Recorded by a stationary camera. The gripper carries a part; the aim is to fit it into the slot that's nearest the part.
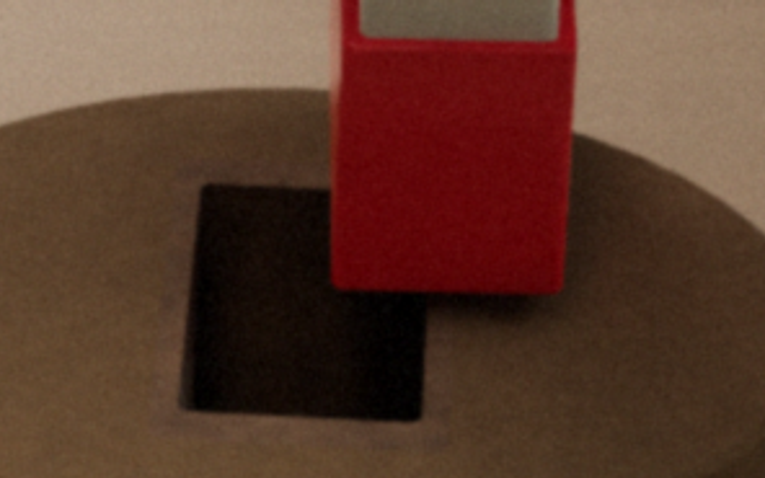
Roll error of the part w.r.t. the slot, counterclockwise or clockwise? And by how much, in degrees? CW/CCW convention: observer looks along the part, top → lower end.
2° counterclockwise

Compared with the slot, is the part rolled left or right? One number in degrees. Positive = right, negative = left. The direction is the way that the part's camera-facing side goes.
2

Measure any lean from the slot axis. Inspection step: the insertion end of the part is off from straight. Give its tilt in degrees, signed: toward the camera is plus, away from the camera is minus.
-7°

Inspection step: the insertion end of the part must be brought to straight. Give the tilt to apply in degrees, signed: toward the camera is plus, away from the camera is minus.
7°

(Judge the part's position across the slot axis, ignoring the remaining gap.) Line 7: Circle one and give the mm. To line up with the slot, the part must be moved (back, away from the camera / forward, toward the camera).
Forward, toward the camera, 17.3 mm

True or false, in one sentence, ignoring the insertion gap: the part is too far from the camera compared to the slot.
True, it is too far from the camera.
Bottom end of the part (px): (442,157)
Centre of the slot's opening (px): (308,299)
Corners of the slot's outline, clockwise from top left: (201,183), (432,194), (421,423), (176,410)
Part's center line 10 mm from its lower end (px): (448,47)
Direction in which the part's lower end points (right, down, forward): [0.00, 0.81, 0.59]
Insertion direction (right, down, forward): [-0.01, 0.88, 0.48]
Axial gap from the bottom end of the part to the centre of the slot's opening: 4.1 mm
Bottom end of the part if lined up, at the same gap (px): (310,250)
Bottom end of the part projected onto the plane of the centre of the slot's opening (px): (440,206)
